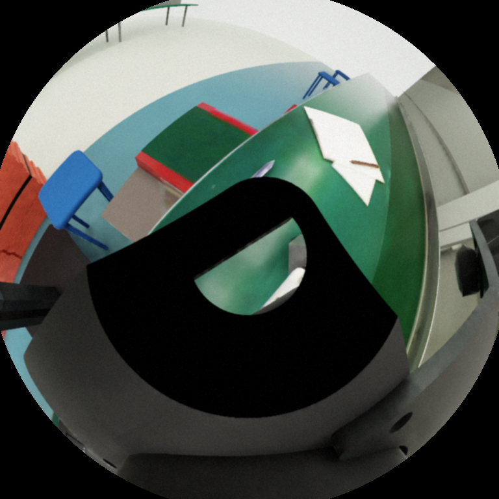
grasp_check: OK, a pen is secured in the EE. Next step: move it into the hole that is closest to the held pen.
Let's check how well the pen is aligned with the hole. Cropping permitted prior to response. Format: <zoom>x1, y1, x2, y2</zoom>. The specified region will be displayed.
<zoom>250, 210, 350, 310</zoom>
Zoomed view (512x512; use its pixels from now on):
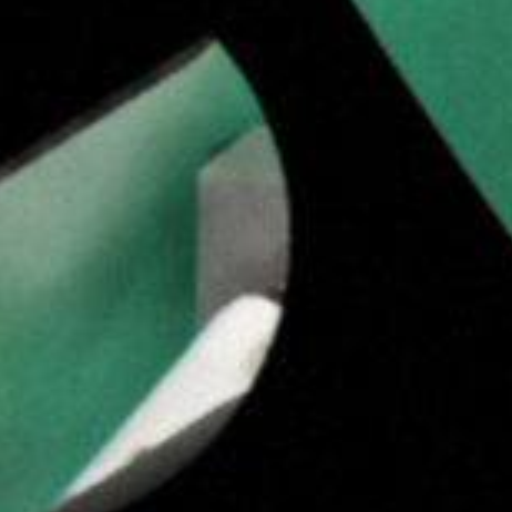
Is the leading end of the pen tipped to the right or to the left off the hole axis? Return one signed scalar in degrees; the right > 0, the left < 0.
0
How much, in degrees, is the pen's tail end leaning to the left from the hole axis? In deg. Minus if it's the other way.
0
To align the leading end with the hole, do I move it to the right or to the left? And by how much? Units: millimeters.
3 mm right
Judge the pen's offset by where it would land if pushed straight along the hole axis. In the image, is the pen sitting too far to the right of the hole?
No
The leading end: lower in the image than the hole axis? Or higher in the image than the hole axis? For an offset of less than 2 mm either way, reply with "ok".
lower
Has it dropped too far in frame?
Yes
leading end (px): (284, 290)
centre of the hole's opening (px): (303, 279)
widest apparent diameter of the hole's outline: 92 px
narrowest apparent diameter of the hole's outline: 82 px
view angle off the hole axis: 28°
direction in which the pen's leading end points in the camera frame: [0.54, -0.33, 0.78]
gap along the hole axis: 1 mm
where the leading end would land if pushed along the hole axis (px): (286, 288)
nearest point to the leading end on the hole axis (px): (301, 282)
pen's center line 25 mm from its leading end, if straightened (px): (247, 343)
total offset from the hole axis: 5 mm
